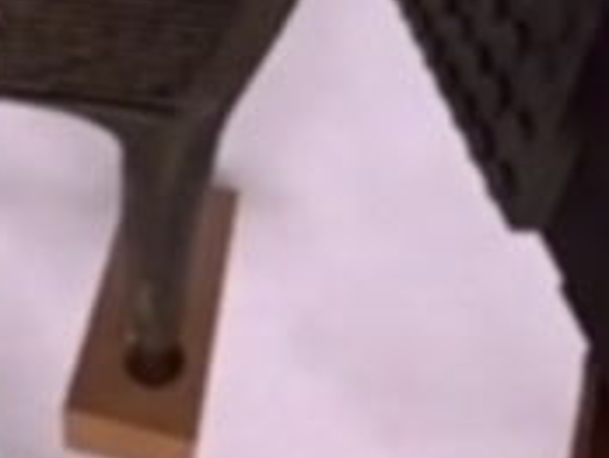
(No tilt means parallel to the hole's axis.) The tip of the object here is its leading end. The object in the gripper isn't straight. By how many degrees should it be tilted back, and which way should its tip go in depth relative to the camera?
7.3°, tip toward the camera
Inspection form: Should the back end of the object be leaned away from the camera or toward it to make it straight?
The back end should be leaned 7.3° away from the camera.
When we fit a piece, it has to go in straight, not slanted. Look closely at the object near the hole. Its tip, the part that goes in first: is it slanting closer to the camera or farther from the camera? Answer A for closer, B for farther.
B
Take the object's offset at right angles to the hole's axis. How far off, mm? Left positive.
2 mm
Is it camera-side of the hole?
Yes.
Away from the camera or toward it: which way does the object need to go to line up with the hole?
away
